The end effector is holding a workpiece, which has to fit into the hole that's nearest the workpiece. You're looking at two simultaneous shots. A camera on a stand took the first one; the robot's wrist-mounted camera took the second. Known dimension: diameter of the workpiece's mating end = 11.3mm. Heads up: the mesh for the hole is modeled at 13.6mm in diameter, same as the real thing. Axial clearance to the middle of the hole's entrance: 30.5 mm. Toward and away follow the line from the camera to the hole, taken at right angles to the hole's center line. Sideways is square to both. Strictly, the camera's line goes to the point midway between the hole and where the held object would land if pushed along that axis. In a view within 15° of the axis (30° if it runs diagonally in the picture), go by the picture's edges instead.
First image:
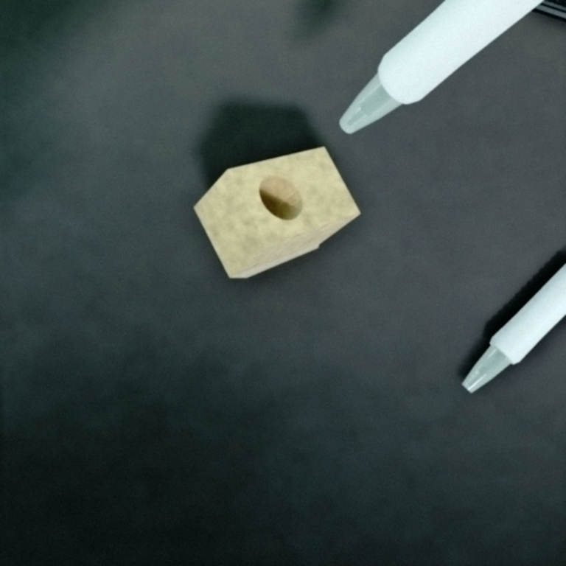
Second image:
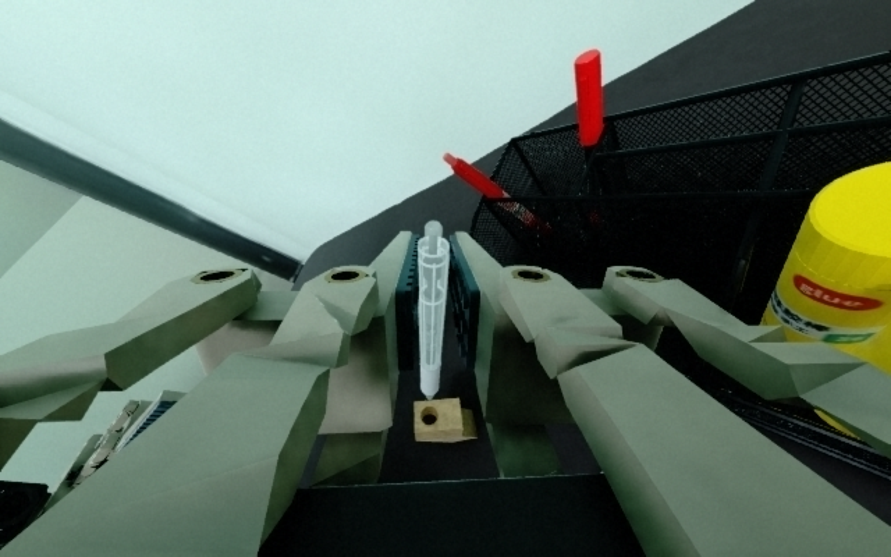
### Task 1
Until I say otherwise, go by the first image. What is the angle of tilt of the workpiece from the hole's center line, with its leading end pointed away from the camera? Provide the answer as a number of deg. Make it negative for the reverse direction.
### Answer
0
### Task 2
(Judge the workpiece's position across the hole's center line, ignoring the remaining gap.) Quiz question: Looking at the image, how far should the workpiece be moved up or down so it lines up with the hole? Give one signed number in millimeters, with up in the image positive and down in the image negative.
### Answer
-2 mm
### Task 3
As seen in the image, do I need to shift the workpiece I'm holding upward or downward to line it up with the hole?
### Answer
downward
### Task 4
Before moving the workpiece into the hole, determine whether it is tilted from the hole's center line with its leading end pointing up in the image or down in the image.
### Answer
up
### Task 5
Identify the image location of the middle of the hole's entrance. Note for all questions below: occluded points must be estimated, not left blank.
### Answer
[281, 197]
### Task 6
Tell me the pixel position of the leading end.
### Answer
[346, 125]
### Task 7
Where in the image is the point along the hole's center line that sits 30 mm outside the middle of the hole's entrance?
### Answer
[348, 135]
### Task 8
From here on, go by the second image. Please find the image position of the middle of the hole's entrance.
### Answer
[429, 415]
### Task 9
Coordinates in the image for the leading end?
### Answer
[429, 396]
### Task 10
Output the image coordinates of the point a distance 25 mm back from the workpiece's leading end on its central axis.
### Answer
[430, 382]
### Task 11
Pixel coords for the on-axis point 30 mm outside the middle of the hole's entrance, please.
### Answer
[428, 400]
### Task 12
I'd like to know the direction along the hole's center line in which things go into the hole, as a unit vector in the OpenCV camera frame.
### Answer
[-0.03, 0.71, 0.71]
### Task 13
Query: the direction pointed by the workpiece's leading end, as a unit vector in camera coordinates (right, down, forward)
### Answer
[-0.05, 0.69, 0.72]
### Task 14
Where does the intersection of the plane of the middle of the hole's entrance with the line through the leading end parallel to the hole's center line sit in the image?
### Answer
[430, 412]
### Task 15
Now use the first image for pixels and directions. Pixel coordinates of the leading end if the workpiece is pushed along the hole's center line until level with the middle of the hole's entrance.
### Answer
[279, 189]
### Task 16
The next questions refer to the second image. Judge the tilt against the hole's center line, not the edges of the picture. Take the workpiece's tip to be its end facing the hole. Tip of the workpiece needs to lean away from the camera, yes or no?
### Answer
No
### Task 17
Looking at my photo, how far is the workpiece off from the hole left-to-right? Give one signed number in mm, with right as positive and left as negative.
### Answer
+1 mm
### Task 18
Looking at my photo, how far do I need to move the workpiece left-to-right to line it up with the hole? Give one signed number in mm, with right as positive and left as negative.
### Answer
-1 mm
